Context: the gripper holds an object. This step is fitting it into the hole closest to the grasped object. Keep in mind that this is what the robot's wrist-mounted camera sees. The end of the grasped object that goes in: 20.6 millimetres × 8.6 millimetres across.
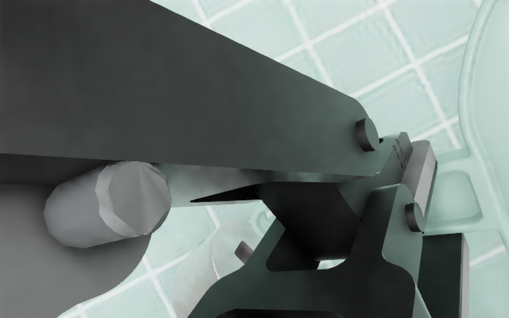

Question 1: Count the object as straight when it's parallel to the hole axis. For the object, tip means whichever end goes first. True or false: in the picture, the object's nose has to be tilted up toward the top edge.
False
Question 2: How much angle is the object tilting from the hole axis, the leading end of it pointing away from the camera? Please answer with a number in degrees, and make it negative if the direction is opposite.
8
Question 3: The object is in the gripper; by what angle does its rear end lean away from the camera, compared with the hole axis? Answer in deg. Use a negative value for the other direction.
-8
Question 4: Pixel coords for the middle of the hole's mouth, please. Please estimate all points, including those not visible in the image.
x=256, y=264
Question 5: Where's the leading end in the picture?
x=256, y=223
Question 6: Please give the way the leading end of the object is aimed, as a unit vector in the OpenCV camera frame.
[-0.75, 0.24, 0.61]
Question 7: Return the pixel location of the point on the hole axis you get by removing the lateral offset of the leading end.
x=275, y=249
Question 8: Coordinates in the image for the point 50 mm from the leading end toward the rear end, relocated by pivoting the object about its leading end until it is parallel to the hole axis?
x=346, y=141
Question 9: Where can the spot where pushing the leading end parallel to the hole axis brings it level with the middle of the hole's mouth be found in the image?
x=238, y=239
